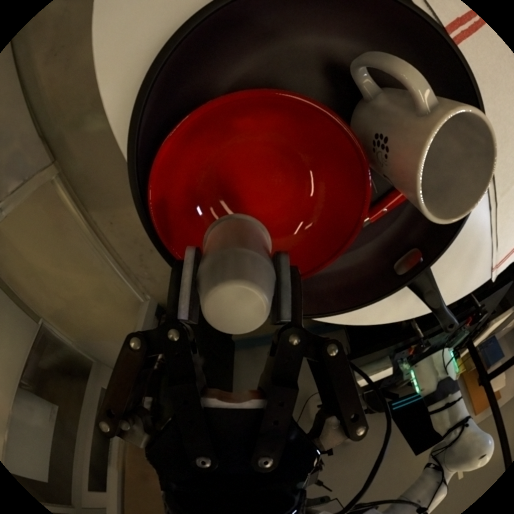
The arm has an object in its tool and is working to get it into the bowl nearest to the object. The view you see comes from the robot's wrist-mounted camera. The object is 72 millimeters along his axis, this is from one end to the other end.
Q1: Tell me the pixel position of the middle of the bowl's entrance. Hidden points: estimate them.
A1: (263,212)

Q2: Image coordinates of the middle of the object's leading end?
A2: (237,246)

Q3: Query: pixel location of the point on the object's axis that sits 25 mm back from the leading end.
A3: (236,262)

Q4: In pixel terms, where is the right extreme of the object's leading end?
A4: (270,243)

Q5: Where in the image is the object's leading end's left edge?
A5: (203,248)

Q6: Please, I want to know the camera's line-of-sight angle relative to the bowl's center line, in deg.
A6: 31

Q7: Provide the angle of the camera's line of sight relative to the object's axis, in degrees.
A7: 22

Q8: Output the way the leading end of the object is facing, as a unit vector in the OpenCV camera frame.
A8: [-0.07, -0.41, 0.91]

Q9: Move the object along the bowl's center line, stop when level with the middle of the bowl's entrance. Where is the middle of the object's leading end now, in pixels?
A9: (237,233)

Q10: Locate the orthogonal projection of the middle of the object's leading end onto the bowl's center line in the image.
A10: (265,224)

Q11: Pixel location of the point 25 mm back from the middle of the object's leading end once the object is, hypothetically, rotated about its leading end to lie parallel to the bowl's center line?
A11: (236,272)

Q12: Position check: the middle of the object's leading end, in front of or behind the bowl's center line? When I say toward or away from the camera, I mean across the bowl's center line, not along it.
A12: Behind

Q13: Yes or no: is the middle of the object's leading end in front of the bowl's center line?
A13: No

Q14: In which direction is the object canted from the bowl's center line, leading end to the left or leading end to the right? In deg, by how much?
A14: 2° left

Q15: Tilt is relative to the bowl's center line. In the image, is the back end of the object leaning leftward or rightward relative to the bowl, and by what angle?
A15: Rightward, 2°

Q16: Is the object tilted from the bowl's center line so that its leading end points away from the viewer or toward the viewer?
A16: Away

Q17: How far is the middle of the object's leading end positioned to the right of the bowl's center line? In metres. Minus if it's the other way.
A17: -0.0193

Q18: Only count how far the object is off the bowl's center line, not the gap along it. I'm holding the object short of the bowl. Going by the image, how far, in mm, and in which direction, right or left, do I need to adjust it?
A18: 19.3 mm, right

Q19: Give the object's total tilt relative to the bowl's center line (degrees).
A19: 18
